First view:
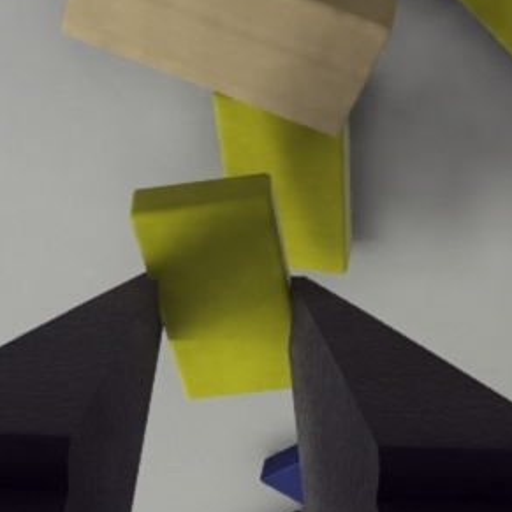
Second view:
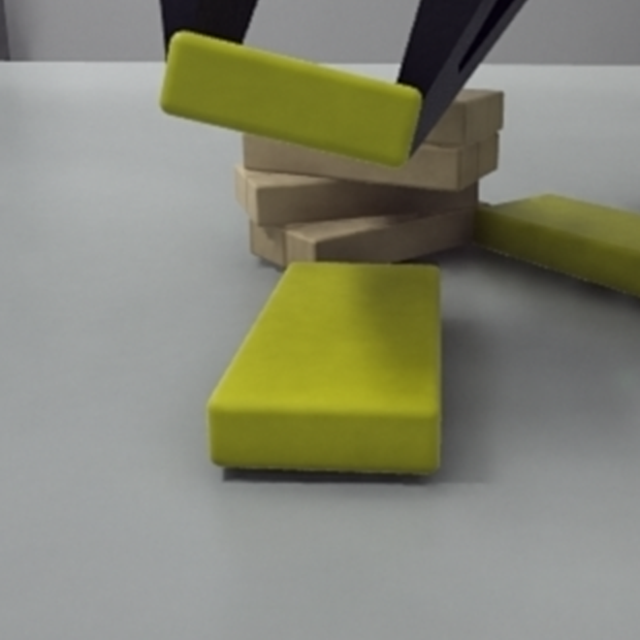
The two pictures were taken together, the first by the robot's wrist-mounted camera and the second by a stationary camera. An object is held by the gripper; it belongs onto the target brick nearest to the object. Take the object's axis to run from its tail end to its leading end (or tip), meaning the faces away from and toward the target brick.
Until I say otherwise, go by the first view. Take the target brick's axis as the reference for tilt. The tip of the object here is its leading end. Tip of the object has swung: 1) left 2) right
1

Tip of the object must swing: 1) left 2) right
2

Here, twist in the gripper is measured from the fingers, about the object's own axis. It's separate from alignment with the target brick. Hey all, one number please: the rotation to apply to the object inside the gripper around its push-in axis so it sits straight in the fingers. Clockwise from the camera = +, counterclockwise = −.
12.2°

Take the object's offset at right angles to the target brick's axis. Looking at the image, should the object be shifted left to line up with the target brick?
No

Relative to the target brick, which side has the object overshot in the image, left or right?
Left

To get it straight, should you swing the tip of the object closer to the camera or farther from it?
closer

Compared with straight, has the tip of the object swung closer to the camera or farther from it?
farther

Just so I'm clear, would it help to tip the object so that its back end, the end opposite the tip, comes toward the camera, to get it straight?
No

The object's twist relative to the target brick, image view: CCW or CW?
CCW

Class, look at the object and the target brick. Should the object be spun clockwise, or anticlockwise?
clockwise

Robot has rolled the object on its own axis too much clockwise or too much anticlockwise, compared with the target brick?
anticlockwise
